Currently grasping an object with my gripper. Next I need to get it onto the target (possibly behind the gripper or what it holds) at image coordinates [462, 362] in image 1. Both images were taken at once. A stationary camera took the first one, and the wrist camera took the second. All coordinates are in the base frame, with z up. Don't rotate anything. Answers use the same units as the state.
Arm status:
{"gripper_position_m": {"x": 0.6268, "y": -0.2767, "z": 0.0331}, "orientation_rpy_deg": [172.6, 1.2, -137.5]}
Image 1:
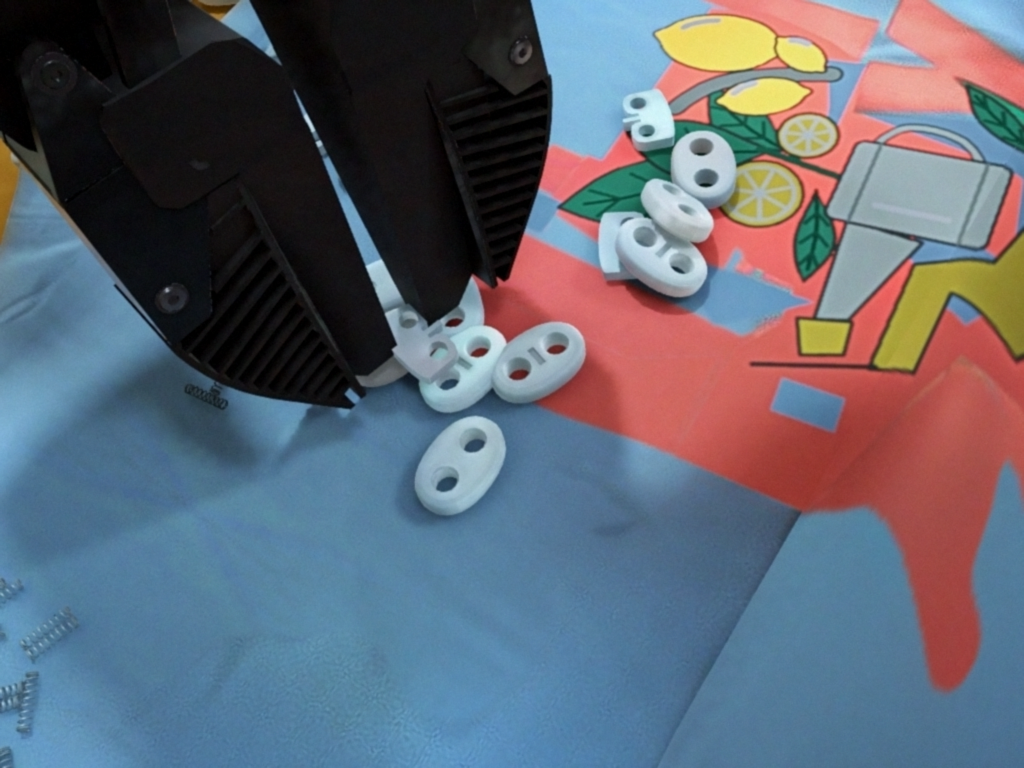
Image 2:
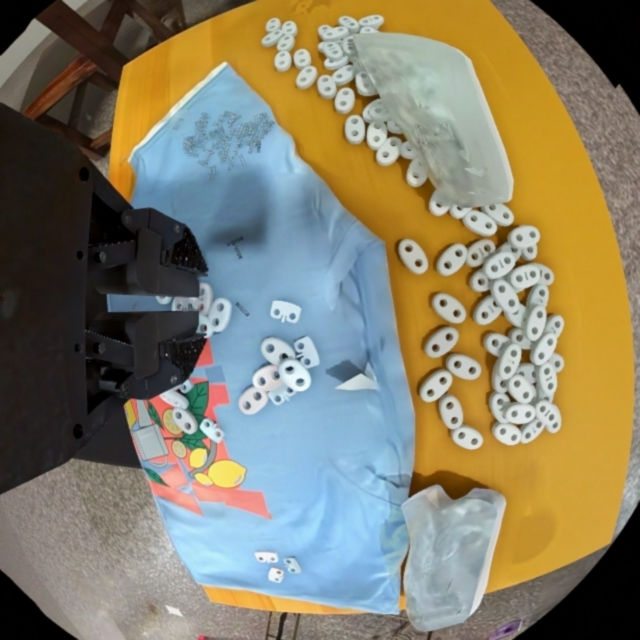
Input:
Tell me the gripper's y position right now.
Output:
-0.2767 m

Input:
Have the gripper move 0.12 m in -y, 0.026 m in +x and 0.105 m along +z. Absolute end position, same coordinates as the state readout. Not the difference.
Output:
{"x": 0.6528, "y": -0.3967, "z": 0.1381}
